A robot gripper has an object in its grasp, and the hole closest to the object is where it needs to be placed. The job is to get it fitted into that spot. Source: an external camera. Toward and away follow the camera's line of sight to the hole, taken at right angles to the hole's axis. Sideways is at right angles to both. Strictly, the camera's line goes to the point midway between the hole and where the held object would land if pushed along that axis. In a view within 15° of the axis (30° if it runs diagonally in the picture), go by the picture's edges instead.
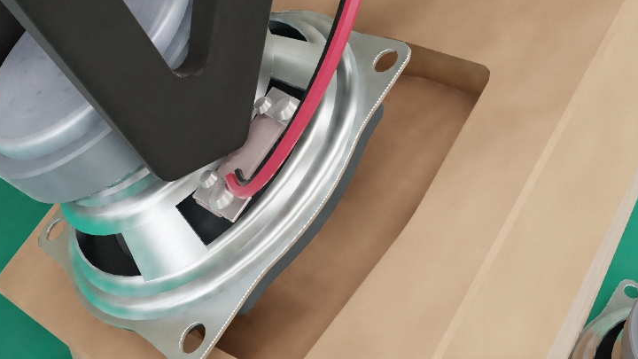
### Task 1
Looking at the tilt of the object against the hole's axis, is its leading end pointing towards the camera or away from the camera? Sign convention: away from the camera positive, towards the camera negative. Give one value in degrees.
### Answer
3

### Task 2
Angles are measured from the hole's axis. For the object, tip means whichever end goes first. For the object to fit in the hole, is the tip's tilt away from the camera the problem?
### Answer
Yes

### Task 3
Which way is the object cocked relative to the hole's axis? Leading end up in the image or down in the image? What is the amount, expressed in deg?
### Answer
Up, 1 degree
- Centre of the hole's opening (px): [289, 171]
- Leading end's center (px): [219, 161]
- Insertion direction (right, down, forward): [0.54, 0.61, 0.58]
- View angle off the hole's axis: 55 degrees
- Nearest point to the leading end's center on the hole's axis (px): [243, 128]
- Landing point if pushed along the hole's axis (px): [267, 204]
